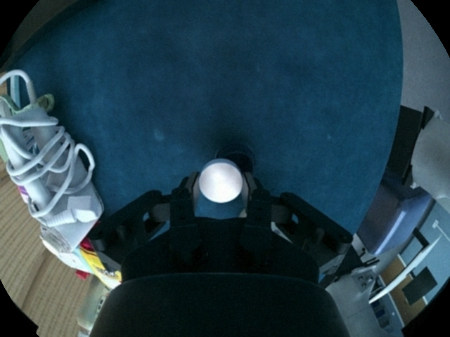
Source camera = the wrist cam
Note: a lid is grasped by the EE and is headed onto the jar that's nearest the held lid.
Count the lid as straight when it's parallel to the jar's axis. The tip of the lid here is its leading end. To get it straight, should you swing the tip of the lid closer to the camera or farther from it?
closer
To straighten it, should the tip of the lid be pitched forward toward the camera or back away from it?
The tip should be pitched forward toward the camera.
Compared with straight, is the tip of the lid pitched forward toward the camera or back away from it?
The tip is pitched back away from the camera.
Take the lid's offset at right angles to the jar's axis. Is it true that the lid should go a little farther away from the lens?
No
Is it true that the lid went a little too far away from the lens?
Yes
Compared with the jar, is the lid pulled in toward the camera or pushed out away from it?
Pushed out
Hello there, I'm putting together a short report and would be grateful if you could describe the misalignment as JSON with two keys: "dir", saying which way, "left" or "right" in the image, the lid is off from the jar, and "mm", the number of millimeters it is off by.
{"dir": "left", "mm": 15.2}
